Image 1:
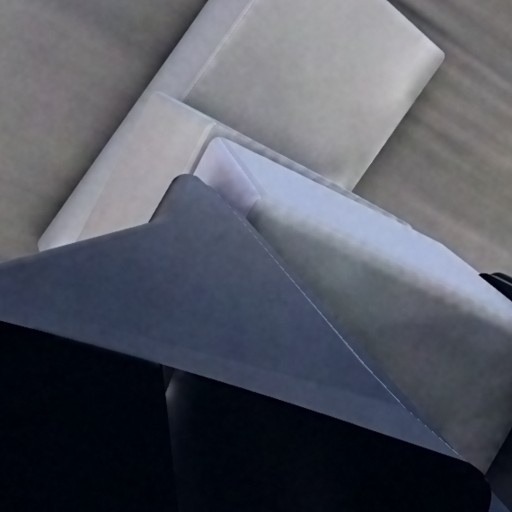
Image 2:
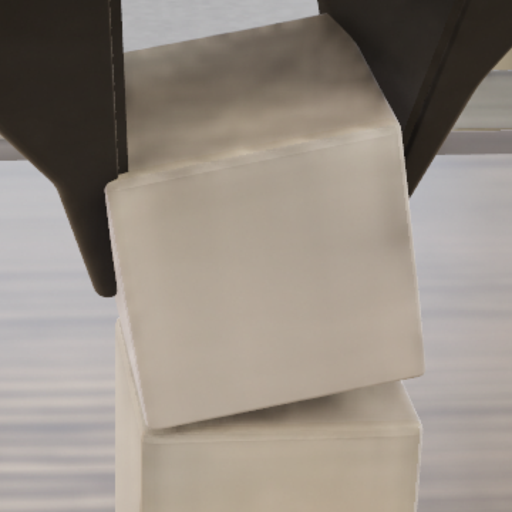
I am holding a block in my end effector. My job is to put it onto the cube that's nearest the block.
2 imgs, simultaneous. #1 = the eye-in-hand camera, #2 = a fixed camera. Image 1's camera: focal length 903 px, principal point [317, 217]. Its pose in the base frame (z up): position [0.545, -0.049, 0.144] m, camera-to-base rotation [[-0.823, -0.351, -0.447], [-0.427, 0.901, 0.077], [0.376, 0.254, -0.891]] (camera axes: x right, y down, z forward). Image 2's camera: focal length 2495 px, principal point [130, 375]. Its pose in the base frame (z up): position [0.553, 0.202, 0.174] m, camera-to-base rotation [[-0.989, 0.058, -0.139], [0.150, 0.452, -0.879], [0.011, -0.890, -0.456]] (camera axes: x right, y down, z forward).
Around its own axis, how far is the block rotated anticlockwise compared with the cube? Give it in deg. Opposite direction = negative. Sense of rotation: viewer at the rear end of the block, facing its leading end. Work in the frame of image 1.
+2
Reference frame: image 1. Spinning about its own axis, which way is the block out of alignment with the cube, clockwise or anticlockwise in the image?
It's out anticlockwise.
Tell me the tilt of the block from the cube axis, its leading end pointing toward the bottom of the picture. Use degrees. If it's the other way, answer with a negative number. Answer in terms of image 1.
+2
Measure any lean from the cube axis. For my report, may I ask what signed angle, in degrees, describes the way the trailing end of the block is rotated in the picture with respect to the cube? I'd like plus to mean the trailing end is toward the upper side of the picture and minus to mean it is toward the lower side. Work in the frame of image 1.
+2°
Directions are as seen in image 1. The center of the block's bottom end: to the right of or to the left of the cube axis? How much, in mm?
0 mm
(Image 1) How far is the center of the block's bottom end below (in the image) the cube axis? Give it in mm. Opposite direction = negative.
0
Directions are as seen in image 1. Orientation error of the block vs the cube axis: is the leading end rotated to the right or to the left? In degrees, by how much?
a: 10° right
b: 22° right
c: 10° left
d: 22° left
a
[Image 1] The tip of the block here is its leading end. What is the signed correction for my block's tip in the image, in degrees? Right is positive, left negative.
-10°
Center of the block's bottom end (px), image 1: [272, 310]
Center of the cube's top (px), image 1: [264, 294]
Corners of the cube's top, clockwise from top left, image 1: [214, 119], [424, 231], [307, 445], [84, 366]
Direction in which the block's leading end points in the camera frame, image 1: [-0.21, -0.24, 0.95]
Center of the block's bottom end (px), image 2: [264, 334]
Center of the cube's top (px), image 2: [263, 364]
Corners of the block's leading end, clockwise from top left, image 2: [113, 293], [370, 244], [430, 378], [147, 433]
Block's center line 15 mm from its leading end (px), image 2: [247, 210]
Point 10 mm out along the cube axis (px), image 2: [266, 279]
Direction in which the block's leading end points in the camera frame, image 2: [0.14, 0.84, 0.52]
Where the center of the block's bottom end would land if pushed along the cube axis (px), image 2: [263, 366]
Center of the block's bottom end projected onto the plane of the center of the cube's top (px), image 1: [261, 298]
